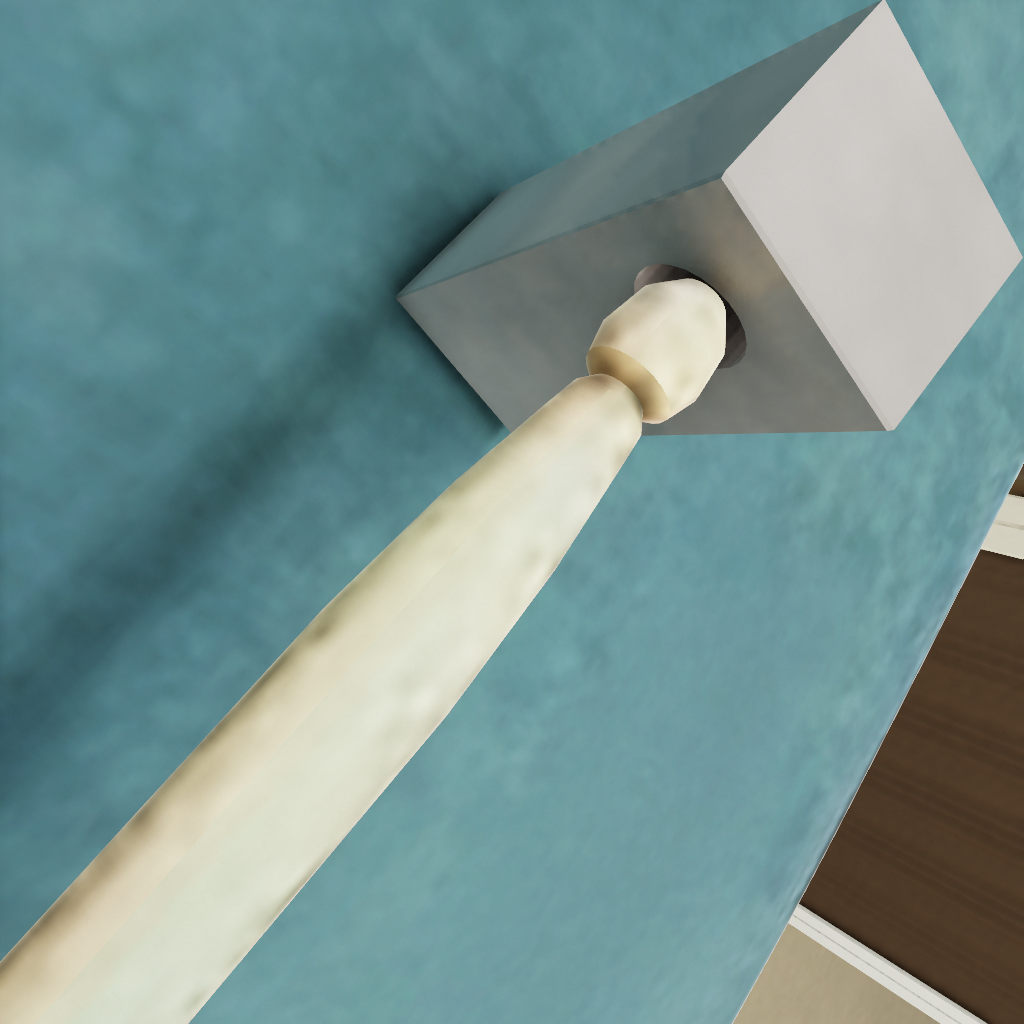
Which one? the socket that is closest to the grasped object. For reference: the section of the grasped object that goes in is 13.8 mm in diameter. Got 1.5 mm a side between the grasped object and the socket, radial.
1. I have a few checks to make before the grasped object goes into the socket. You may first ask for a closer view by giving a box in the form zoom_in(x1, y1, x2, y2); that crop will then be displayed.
zoom_in(430, 90, 990, 650)
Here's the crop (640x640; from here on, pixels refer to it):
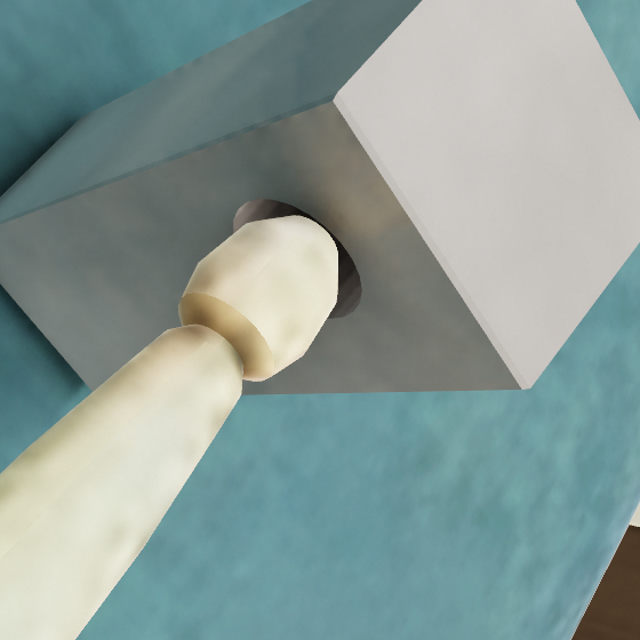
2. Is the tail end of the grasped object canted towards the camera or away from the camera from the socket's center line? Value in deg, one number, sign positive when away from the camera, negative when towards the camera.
-1
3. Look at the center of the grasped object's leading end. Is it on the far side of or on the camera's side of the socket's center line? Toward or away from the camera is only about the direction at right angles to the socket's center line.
Camera's side
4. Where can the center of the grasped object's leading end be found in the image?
(318, 231)
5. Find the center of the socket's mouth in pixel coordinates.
(295, 260)
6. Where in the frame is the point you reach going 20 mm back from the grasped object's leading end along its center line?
(200, 365)
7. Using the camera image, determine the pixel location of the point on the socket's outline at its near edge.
(325, 226)
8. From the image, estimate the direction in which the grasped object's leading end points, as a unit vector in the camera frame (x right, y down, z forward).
[0.63, -0.72, 0.30]
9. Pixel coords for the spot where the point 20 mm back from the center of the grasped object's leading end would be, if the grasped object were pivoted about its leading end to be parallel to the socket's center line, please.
(200, 366)
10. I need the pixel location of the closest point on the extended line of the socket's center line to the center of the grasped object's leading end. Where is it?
(289, 267)
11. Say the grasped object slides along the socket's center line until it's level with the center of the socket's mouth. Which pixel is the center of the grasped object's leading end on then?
(324, 224)
